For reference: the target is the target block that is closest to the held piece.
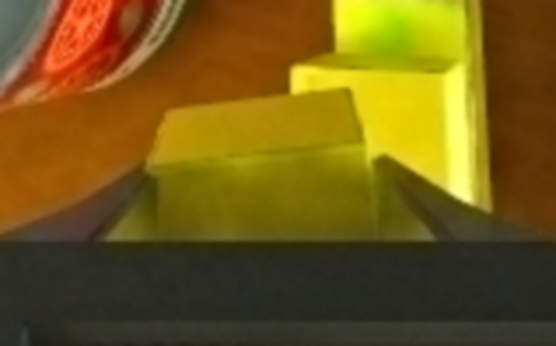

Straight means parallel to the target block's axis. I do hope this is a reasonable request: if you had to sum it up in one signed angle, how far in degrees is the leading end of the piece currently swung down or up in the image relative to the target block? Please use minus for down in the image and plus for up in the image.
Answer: +7°
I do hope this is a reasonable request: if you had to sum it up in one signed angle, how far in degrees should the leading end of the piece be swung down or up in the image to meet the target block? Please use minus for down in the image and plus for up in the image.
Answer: -7°
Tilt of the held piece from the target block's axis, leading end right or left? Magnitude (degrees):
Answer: 15° left
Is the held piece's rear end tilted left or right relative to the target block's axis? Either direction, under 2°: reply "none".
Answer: right
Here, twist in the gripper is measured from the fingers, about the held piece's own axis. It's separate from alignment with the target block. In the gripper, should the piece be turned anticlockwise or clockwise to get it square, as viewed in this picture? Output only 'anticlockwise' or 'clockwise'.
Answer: clockwise
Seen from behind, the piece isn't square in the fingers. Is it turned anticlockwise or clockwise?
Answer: anticlockwise
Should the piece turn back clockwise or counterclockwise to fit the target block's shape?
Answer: clockwise
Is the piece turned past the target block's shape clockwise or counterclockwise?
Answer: counterclockwise
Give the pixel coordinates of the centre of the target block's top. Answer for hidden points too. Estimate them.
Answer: (369, 160)
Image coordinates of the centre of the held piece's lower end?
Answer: (270, 193)
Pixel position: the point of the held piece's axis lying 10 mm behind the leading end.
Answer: (270, 217)
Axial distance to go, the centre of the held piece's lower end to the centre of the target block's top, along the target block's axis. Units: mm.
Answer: Hard to tell from nearly end-on: roughly 16 to 37 mm. A look from the side would settle it.
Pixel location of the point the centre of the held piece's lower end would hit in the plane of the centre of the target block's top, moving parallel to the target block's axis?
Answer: (315, 159)
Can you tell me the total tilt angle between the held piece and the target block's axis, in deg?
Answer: 17
